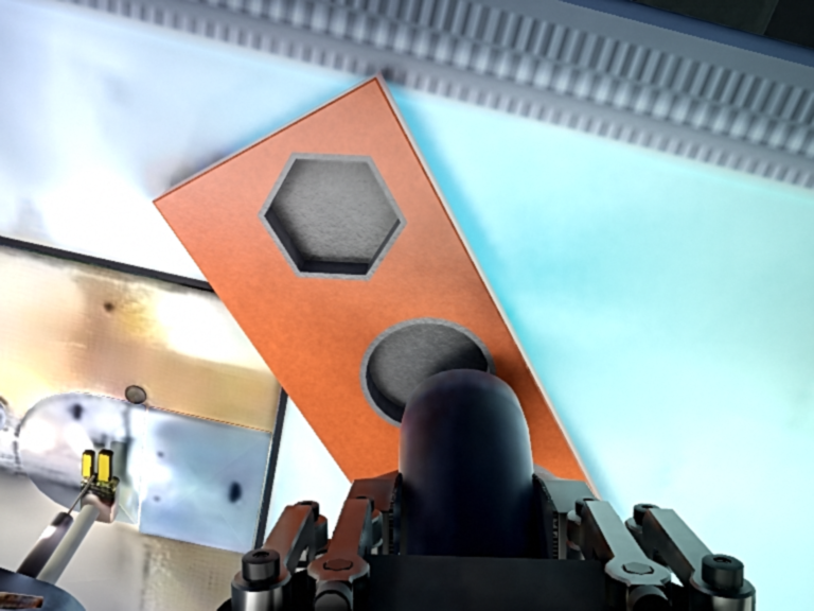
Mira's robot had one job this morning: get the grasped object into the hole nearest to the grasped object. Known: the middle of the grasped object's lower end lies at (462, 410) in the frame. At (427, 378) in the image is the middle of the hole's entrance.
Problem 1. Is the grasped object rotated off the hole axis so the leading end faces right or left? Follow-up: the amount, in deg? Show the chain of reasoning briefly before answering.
Leading end at (462, 410)
50 mm back along its center line: (468, 526)
If it were straight, that would be at (467, 508)
The difference has a component of 1.2 px right
At about 3.41 px/mm, that's 1.2 / 3.41 = 0.4 mm
Its rear end leans asin(0.4 / 50) = 0° that way
=> 0°
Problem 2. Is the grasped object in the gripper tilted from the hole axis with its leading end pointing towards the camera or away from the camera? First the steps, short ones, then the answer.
If it were straight, the grasped object would be seen about 35° from end-on
It's seen about 43° from end-on
Its rear end leans 43 - 35 = 8° away from the camera, so its leading end points towards the camera
=> towards
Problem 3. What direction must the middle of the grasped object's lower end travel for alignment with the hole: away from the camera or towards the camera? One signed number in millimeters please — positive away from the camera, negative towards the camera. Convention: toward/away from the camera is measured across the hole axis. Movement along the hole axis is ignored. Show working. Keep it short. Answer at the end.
Leading end at (462, 410), hole at (427, 378)
Gap along the axis ≈ 2.6 mm
Pushed straight in, it lands at (462, 405)
Its miss has a component of 27.7 px away from the camera
Scale that way ≈ 2.37 px/mm
Offset = 27.7 / 2.37 = 11.7 mm
=> -11.7
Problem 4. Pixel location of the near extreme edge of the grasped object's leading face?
(462, 366)
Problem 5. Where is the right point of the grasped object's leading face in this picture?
(519, 409)
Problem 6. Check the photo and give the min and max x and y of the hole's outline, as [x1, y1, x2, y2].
[366, 323, 489, 428]
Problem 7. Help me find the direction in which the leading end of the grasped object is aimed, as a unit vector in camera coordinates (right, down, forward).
[0.03, -0.57, 0.82]
